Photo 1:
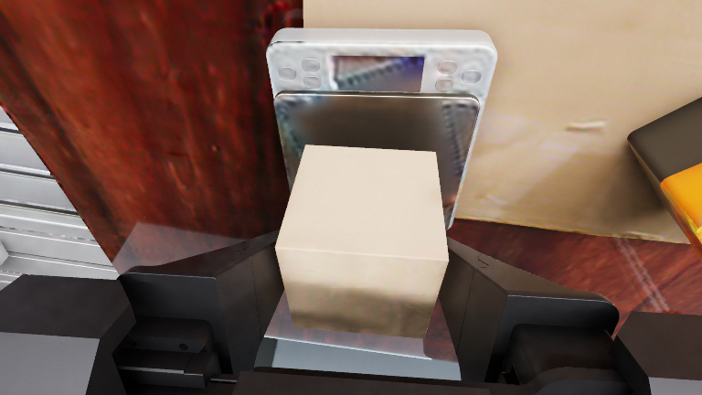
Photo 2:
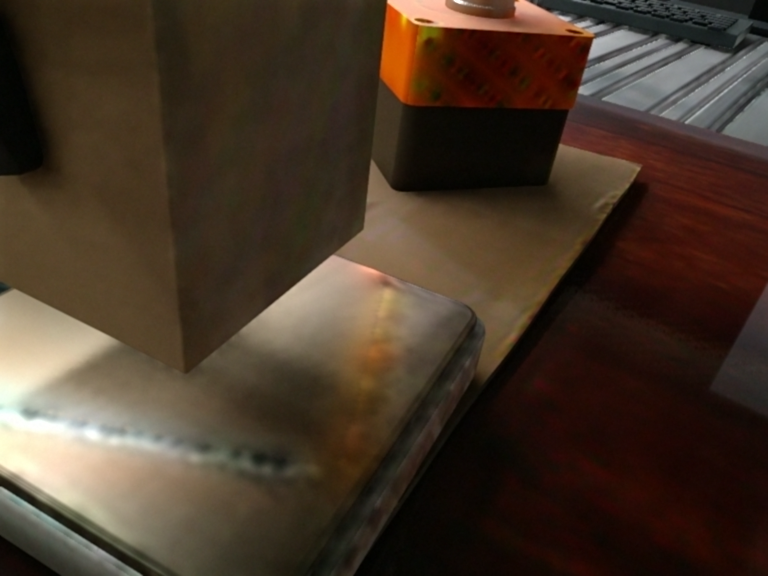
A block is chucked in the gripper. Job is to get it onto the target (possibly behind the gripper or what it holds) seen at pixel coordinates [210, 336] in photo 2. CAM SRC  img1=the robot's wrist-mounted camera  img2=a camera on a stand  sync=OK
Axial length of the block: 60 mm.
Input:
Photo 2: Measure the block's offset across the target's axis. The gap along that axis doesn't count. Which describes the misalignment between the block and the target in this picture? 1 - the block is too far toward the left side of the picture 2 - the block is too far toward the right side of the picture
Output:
1

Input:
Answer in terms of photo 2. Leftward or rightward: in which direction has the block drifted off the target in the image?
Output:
Leftward

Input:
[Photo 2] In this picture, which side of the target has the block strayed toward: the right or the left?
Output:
It has strayed toward the left.

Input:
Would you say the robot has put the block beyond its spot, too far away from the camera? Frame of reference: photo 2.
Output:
Yes
